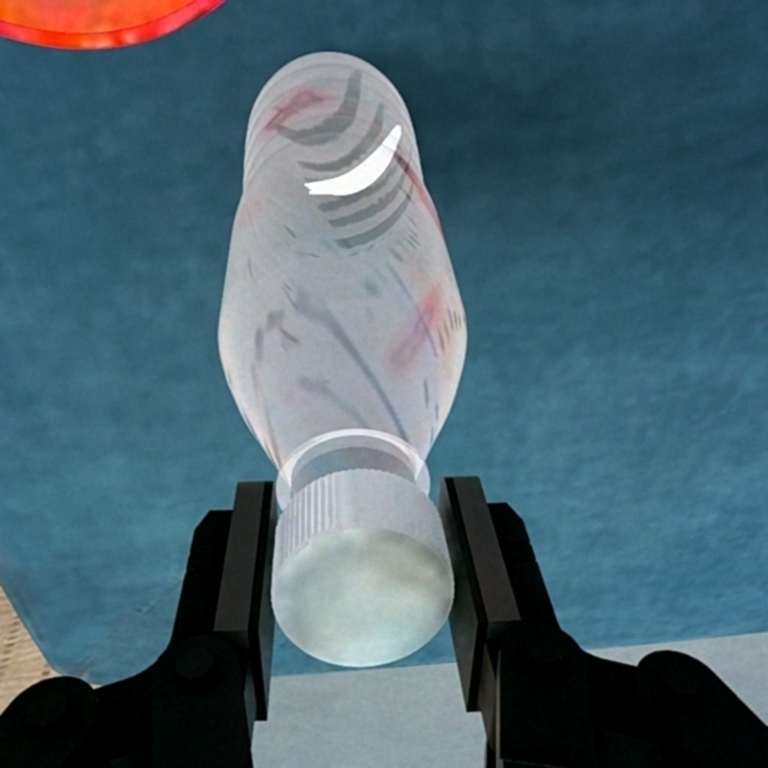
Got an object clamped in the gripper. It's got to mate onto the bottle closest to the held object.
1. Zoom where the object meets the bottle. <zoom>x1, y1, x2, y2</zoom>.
<zoom>240, 410, 540, 710</zoom>
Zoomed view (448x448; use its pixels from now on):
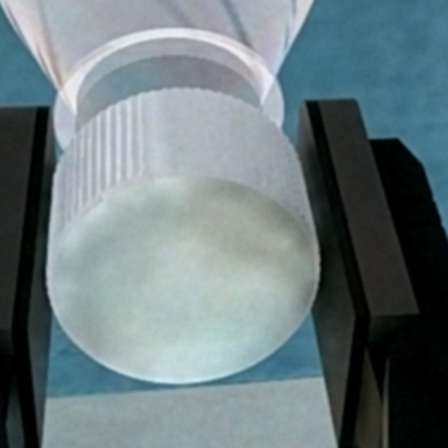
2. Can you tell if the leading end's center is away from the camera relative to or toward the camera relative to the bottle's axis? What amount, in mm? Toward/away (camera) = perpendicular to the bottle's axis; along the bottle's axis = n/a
0.1 mm toward
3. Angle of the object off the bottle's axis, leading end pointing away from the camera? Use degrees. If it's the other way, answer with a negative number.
14
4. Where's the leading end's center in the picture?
(178, 193)
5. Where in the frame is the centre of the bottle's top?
(169, 122)
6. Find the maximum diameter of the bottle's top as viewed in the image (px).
231
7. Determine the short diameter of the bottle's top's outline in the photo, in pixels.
156
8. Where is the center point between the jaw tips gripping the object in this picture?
(178, 187)
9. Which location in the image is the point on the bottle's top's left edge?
(53, 130)
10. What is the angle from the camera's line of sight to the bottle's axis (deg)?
48
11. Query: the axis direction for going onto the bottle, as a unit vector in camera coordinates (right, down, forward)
[-0.08, -0.64, 0.77]
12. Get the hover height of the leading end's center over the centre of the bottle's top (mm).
12.6
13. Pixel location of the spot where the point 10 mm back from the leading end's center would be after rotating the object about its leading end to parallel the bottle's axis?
(182, 257)
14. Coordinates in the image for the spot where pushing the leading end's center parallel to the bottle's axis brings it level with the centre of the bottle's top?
(173, 121)
